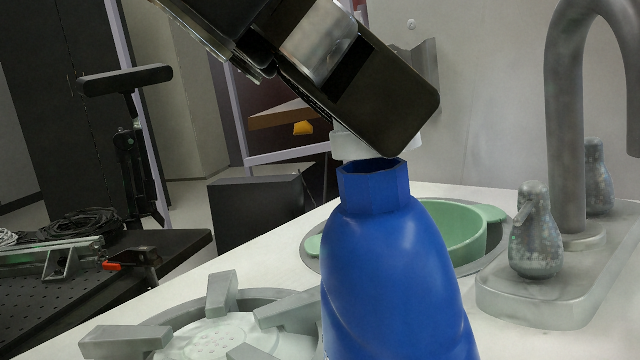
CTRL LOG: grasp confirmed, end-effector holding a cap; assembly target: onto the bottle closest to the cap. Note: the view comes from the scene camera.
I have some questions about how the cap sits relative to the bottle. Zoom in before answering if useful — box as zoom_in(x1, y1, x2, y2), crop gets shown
zoom_in(310, 90, 460, 240)
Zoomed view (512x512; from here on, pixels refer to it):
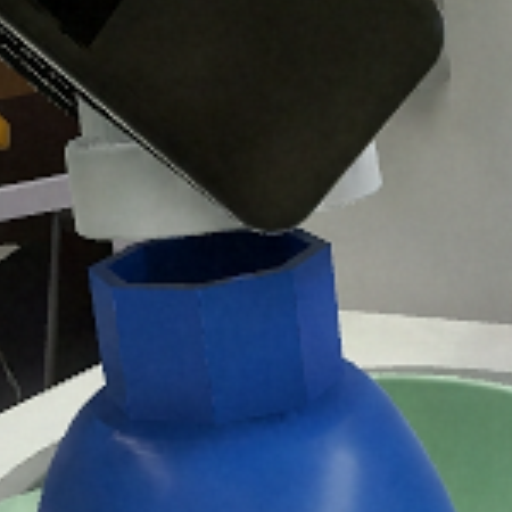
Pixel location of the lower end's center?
[228, 212]
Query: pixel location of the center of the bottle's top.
[207, 255]
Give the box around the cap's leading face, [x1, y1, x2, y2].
[77, 183, 381, 243]
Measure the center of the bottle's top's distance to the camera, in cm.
14.7 cm
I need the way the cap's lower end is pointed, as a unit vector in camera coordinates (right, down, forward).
[0.17, 0.97, 0.15]
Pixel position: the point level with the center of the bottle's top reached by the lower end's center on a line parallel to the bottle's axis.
[233, 249]
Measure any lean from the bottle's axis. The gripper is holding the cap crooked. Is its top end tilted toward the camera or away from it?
away
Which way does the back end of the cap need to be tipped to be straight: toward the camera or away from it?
The back end needs to be tipped toward the camera.
